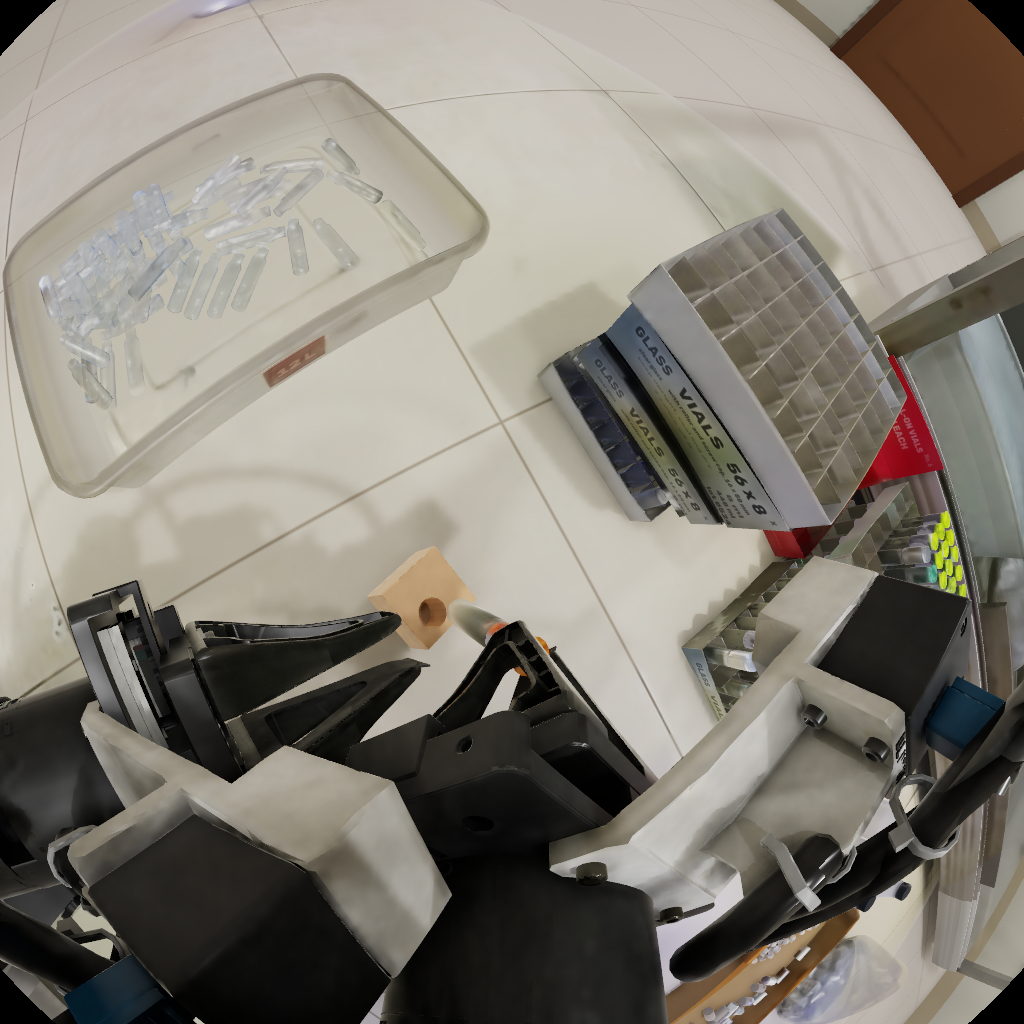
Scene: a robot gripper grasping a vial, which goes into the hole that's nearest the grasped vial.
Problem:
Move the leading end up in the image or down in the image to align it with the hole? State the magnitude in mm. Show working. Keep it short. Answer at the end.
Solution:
Leading end at (459, 611), hole at (432, 612)
Gap along the axis ≈ 32.3 mm
Pushed straight in, it lands at (432, 613)
Its miss has a component of 0.8 px down in the image
Scale that way ≈ 1.72 px/mm
Offset = 0.8 / 1.72 = 0.5 mm
Answer: Up, 0.5 mm
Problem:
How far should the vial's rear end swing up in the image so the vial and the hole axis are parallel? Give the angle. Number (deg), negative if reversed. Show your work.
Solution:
Leading end at (459, 611)
30 mm back along its center line: (480, 625)
If it were straight, that would be at (490, 609)
The difference has a component of 15.0 px down in the image
At about 2.15 px/mm, that's 15.0 / 2.15 = 7.0 mm
Its rear end leans asin(7.0 / 30) = 13° that way, so its leading end points up in the image
Answer: 13
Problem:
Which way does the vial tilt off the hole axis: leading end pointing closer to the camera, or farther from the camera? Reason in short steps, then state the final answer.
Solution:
Leading end at (459, 611)
30 mm back along its center line: (480, 625)
If it were straight, that would be at (490, 609)
The difference has a component of 9.4 px closer to the camera
At about 1.84 px/mm, that's 9.4 / 1.84 = 5.1 mm
Its rear end leans asin(5.1 / 30) = 10° that way, so its leading end points farther from the camera
Answer: Farther
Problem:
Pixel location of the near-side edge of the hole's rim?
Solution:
(418, 613)
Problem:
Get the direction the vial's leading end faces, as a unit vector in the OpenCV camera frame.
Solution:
[-0.43, -0.02, 0.90]
